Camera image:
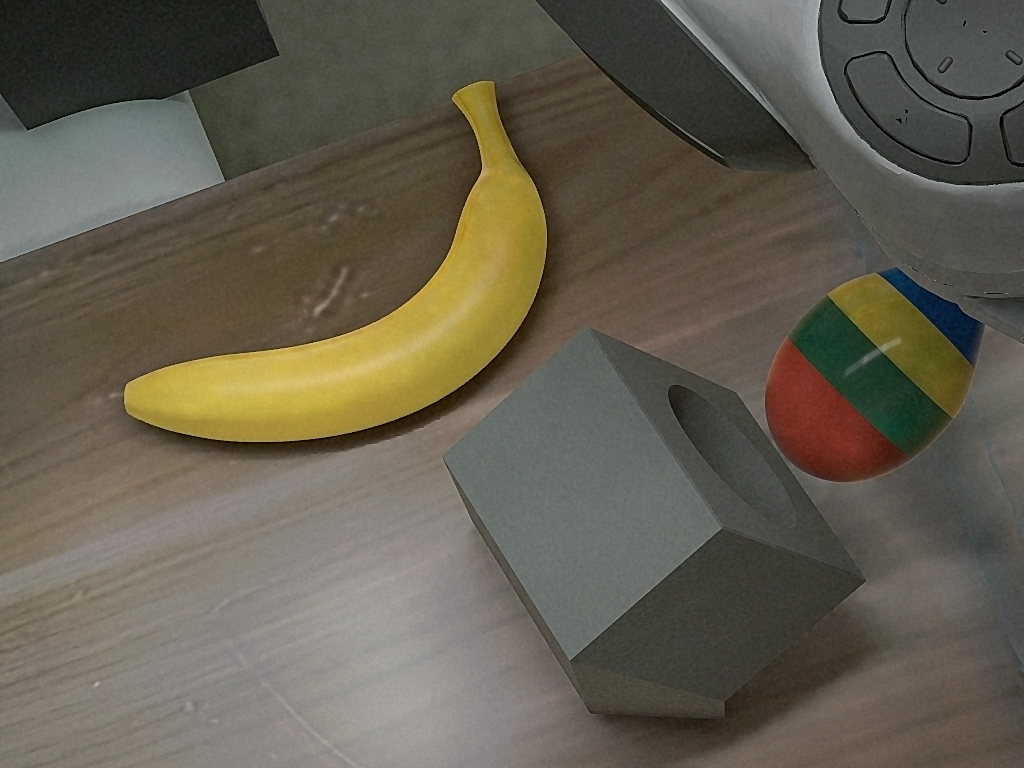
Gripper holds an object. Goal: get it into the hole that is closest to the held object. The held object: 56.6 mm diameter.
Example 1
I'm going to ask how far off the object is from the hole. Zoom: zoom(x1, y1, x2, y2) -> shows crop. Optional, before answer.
zoom(514, 170, 1024, 680)
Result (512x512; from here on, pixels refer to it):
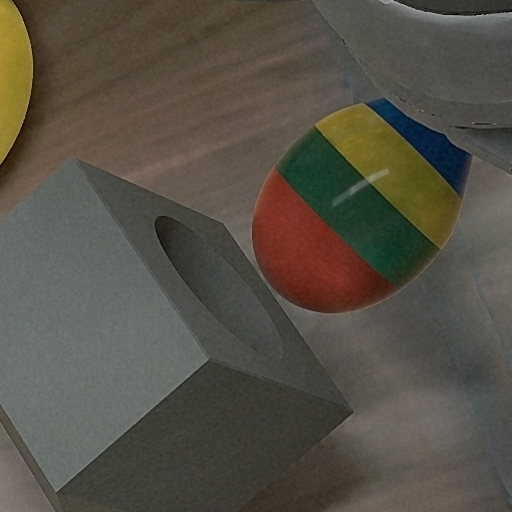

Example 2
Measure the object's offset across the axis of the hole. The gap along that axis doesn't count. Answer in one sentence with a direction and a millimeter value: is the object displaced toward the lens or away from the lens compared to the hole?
It is displaced 4.5 mm toward the lens.

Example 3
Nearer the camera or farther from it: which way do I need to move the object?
Farther from it.

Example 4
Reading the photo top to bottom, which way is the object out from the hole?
Toward the bottom

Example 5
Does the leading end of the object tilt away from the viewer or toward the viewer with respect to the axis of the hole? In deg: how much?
toward, 11.0°

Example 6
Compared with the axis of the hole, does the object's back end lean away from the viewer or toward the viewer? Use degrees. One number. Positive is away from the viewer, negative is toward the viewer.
11.0

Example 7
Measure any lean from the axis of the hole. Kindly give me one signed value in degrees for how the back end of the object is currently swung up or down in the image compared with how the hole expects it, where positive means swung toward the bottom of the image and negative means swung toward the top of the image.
-4.6°

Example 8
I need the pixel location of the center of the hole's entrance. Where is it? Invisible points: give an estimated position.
(219,286)

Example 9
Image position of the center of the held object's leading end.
(275,291)

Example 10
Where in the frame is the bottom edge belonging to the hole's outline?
(281,357)

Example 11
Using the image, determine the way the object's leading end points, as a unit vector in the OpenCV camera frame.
[-0.69, 0.72, 0.09]

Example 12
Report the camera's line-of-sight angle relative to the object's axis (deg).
87.4°

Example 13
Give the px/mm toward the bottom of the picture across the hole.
3.2

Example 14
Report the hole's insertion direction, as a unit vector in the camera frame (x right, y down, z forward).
[-0.71, 0.65, 0.28]

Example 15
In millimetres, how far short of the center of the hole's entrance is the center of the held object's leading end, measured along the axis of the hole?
13.8 mm

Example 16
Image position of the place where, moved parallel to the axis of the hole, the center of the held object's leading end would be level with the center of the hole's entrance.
(243,319)
